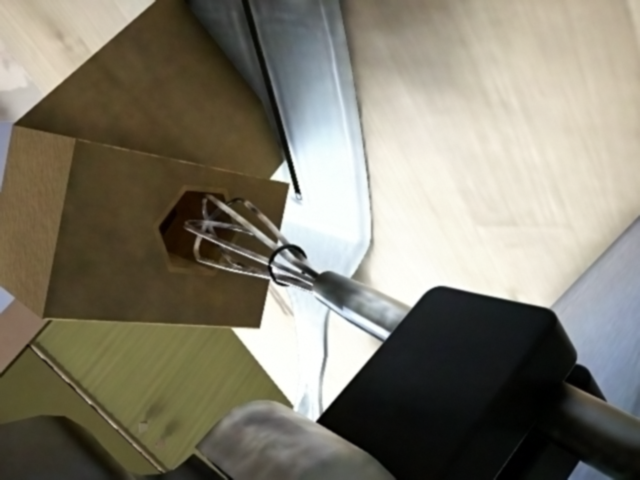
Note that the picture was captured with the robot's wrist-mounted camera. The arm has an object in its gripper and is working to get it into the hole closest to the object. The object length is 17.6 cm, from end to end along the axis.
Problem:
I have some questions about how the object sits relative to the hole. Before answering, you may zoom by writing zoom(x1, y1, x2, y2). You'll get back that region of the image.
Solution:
zoom(70, 100, 370, 400)
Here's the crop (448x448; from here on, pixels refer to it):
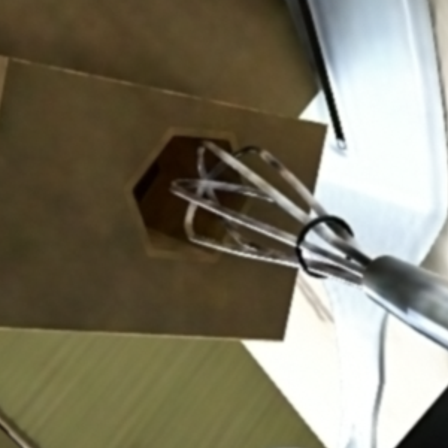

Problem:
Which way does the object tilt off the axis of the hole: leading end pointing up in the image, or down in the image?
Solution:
up

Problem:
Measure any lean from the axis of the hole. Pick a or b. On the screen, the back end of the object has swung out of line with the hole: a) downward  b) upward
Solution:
a

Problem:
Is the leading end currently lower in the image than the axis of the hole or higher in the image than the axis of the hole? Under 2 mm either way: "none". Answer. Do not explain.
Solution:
higher

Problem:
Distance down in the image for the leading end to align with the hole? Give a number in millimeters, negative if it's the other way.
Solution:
2.7

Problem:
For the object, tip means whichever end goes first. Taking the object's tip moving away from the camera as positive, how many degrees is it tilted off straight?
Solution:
10°

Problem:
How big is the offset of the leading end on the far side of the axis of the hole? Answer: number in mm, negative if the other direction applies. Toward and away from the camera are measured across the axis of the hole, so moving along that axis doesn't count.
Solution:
0.8

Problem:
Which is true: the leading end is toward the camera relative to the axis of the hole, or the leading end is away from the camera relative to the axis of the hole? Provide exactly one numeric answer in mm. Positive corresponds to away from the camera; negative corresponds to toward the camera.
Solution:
0.8
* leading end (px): (203, 182)
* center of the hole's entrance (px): (192, 195)
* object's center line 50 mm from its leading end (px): (330, 250)
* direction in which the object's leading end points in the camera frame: [-0.47, -0.20, 0.86]
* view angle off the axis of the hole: 31°
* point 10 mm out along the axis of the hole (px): (223, 206)
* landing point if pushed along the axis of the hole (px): (201, 182)
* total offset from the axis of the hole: 2.8 mm
